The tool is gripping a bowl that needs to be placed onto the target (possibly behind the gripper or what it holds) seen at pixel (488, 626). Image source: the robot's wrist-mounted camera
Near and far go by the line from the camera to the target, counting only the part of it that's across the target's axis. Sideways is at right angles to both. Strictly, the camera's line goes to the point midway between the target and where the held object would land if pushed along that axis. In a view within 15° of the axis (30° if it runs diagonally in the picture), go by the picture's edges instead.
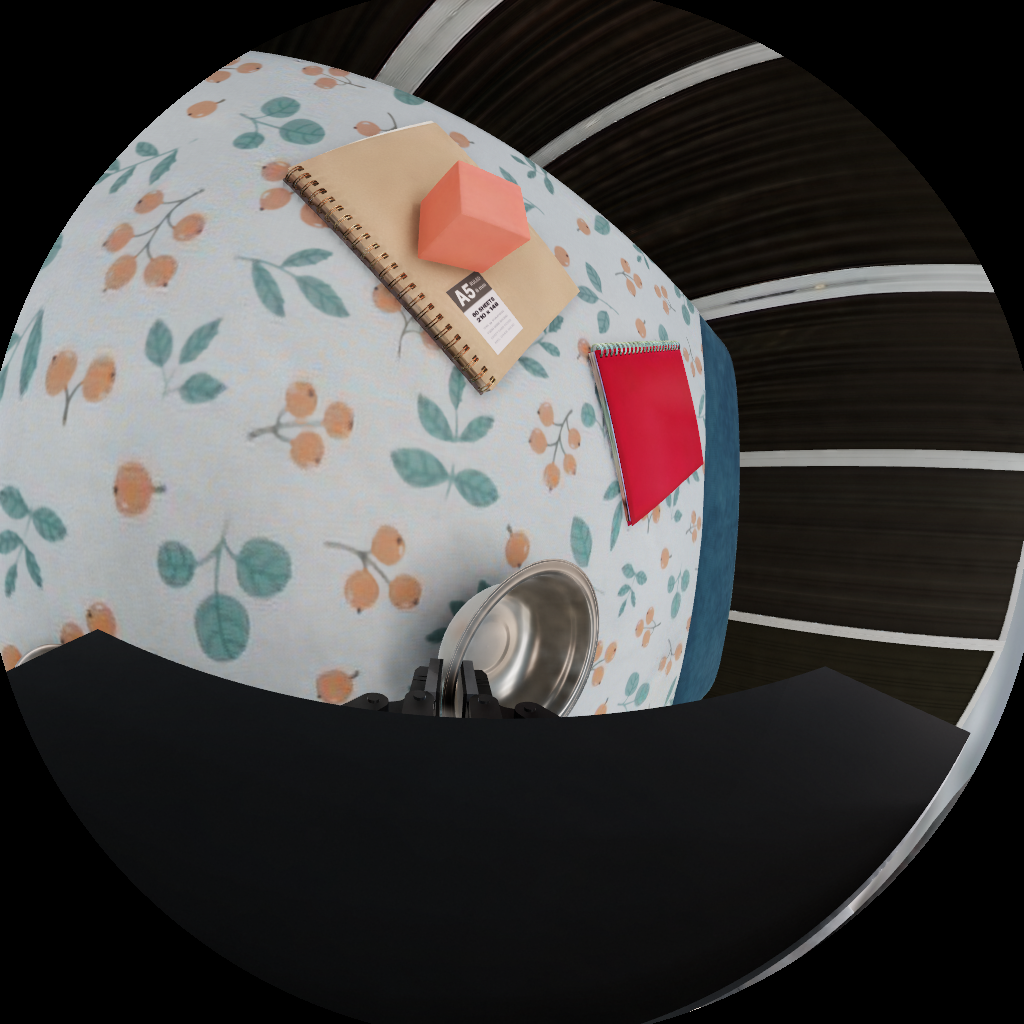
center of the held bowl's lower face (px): [485, 645]
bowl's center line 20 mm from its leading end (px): [506, 656]
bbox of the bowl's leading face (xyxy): [441, 594, 522, 693]
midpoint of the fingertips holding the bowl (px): [450, 681]
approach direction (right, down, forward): [-0.64, -0.03, 0.76]
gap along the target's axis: 6 mm
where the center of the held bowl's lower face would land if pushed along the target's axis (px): [479, 642]
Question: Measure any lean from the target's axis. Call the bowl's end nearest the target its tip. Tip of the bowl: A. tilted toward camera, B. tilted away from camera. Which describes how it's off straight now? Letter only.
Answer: A
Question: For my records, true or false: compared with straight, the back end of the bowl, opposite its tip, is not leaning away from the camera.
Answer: False
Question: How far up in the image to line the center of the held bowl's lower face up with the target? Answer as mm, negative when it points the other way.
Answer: 13
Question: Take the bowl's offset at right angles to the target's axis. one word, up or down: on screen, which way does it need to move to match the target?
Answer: up
